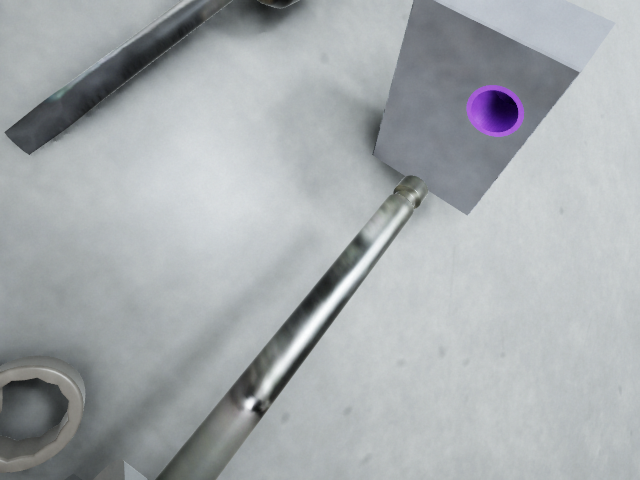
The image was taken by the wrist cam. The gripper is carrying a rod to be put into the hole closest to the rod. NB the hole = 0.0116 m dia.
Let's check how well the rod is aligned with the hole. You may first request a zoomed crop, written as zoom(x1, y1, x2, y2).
zoom(330, 40, 580, 290)
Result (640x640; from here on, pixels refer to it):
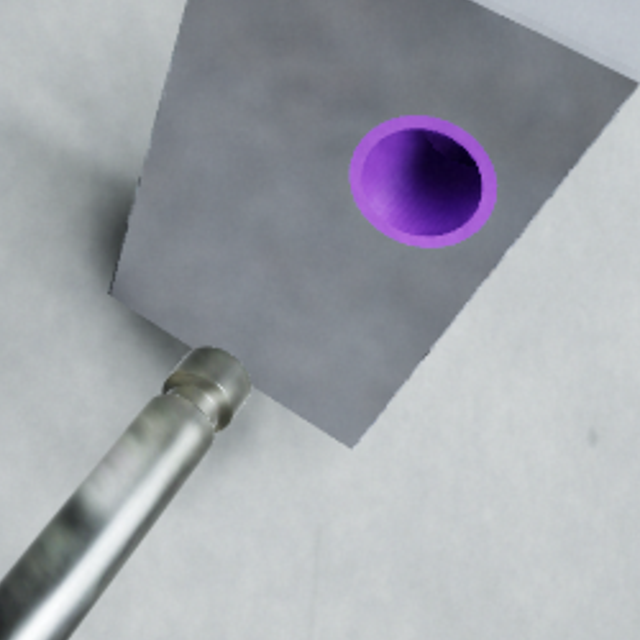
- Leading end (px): (217,375)
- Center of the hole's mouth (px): (419,184)
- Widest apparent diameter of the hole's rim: 123 px
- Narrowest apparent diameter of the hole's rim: 105 px
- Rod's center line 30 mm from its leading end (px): (66,569)
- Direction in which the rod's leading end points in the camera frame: [0.58, -0.65, 0.49]
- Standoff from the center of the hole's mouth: 19.2 mm
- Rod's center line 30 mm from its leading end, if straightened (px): (48,575)

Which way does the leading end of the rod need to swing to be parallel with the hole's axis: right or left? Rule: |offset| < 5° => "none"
none

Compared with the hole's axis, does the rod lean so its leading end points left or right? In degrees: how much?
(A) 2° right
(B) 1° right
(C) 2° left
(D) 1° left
C

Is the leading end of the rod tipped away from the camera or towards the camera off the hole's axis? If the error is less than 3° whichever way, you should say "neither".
Away

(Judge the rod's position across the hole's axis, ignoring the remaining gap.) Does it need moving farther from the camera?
No.
